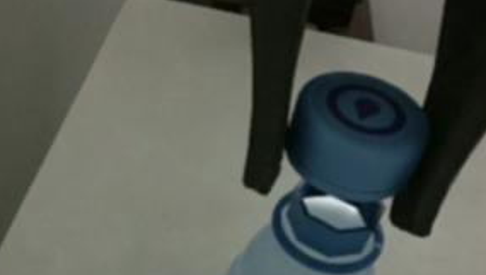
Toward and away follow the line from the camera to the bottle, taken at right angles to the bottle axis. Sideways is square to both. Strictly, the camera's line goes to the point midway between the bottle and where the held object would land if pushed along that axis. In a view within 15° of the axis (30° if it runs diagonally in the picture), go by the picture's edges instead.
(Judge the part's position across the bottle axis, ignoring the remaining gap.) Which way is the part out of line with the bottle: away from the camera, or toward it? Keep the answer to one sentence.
It is out of line toward the camera.

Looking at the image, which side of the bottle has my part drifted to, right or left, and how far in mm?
Left, 2.6 mm

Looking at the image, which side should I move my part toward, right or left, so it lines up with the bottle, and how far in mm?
Right, 2.6 mm

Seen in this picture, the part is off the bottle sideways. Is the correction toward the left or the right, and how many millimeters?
Toward the right, 2.6 mm
